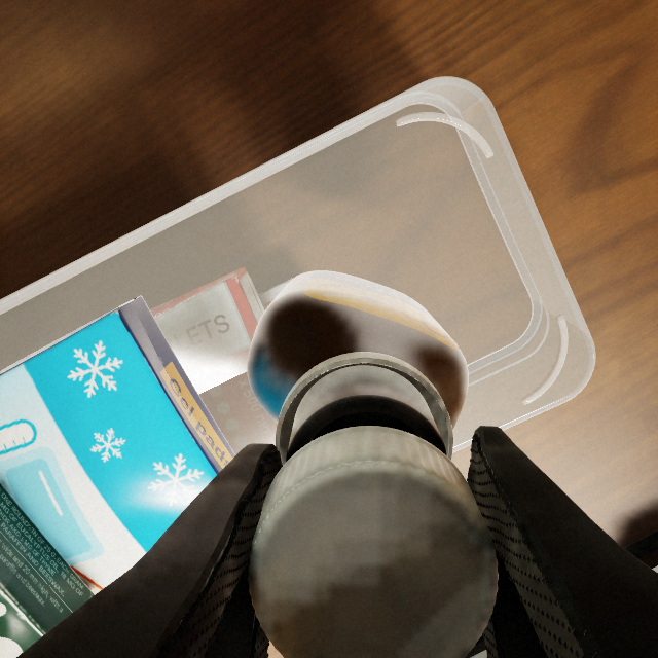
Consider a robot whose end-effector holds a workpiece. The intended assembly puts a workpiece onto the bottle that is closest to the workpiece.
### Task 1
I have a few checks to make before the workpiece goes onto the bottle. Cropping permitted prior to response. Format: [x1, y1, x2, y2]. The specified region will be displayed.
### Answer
[200, 308, 550, 658]
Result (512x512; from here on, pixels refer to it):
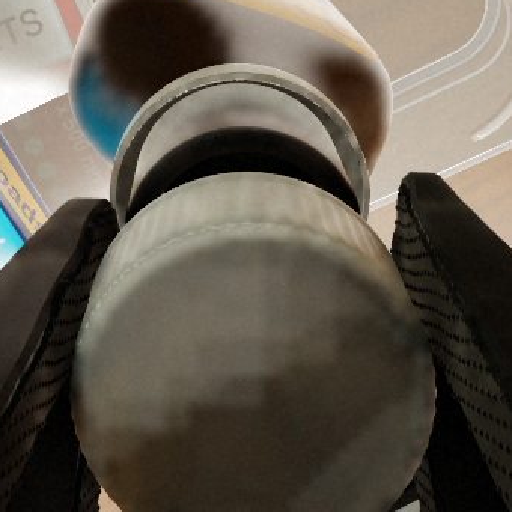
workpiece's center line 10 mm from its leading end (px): (250, 378)

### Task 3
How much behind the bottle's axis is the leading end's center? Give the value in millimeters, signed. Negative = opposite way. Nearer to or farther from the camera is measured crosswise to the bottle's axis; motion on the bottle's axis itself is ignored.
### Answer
5.2

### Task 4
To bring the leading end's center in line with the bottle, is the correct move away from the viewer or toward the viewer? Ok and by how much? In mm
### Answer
toward, 5.2 mm
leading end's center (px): (247, 327)

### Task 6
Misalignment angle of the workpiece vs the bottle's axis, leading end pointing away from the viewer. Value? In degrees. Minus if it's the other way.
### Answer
5

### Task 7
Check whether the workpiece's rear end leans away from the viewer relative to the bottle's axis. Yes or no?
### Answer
no
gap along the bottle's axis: 7.2 mm
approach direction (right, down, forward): [0.02, -0.19, 0.98]
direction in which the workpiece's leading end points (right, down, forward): [0.03, -0.12, 0.99]
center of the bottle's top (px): (244, 244)

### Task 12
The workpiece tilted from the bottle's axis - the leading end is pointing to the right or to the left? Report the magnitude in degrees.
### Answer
0 degrees
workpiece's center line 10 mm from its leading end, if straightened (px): (252, 387)
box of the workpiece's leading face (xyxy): [87, 171, 408, 477]
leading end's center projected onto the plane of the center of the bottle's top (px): (244, 291)
